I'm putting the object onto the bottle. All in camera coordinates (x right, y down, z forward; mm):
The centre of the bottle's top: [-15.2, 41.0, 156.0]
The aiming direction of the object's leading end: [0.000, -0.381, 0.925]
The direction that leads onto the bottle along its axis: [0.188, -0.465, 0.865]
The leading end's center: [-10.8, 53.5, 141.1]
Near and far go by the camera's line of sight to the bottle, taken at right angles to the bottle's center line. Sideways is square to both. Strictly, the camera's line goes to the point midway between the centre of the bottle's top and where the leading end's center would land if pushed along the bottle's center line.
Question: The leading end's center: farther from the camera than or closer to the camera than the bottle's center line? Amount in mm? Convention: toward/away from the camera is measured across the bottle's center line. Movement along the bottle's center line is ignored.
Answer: Farther, 1.5 mm

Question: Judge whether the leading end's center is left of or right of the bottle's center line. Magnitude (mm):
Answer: Right, 8.7 mm

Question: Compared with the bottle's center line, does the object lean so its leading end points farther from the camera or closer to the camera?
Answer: Farther

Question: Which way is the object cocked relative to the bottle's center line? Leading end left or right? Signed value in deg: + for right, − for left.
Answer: -8.7
